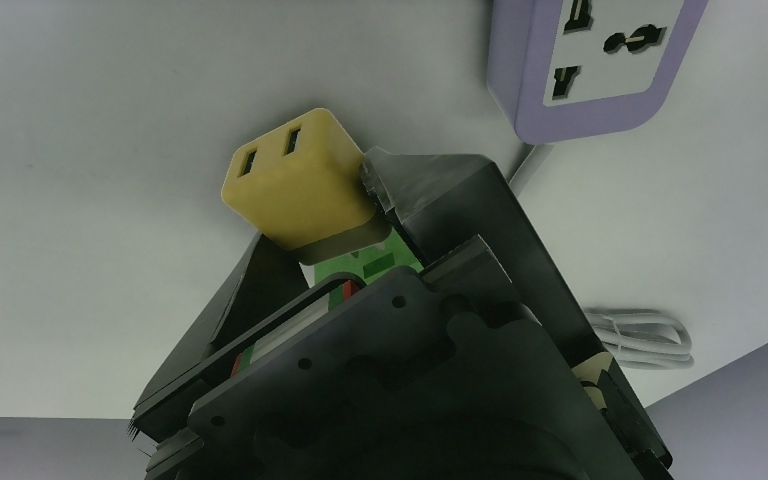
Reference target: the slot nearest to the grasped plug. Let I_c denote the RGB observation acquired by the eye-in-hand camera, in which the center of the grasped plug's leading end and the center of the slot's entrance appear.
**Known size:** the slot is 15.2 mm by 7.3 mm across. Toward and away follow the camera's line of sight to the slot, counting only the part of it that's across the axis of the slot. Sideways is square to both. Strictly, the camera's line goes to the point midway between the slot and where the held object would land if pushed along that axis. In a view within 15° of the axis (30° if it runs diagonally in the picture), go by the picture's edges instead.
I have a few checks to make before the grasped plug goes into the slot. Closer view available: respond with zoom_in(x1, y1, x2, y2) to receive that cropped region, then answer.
zoom_in(260, 170, 420, 330)
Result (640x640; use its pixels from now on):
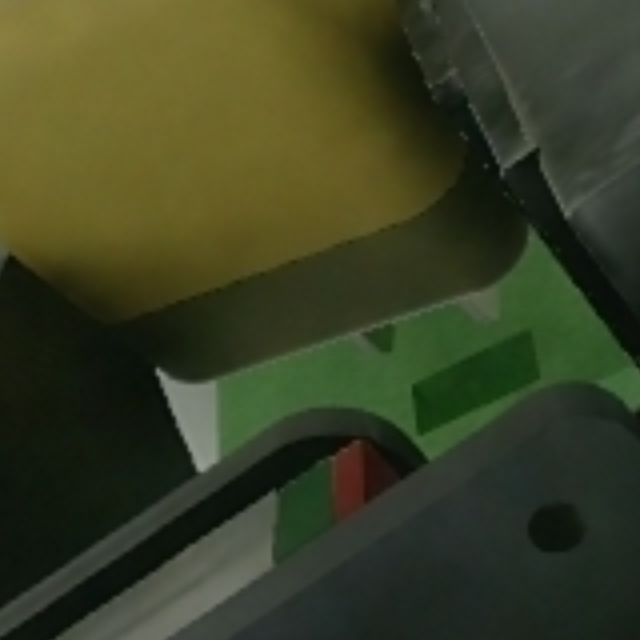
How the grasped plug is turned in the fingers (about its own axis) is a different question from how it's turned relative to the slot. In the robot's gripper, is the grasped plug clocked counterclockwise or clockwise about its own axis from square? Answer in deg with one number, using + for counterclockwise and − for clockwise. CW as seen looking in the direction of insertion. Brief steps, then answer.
Across its leading end, its midline runs from [383, 343] to [500, 305]
Square in the fingers, that would run from [385, 362] to [496, 286]
So it's rolled about 21° clockwise
Answer: -21
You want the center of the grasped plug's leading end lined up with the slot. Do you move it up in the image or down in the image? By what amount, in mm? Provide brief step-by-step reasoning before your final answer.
Leading end at [440, 324], slot at [474, 382]
Gap along the axis ≈ 8.8 mm
Pushed straight in, it lands at [483, 367]
Its miss has a component of 17.3 px up in the image
Scale that way ≈ 9.34 px/mm
Offset = 17.3 / 9.34 = 1.9 mm
Answer: 1.9 mm down
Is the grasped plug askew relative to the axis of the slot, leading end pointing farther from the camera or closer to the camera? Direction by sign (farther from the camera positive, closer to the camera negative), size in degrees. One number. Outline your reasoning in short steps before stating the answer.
If it were straight, the grasped plug would be seen about 48° from end-on
It's seen about 47° from end-on
Its rear end leans 48 - 47 = 1° closer to the camera, so its leading end points farther from the camera
Answer: 1
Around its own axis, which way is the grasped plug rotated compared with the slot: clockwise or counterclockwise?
clockwise
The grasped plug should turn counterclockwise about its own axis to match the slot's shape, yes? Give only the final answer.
yes
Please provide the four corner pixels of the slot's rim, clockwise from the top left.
[411, 384], [530, 327], [540, 379], [417, 437]
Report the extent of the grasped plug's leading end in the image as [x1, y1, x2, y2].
[381, 284, 500, 364]
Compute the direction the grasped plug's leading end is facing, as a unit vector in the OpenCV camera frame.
[0.49, 0.53, 0.69]
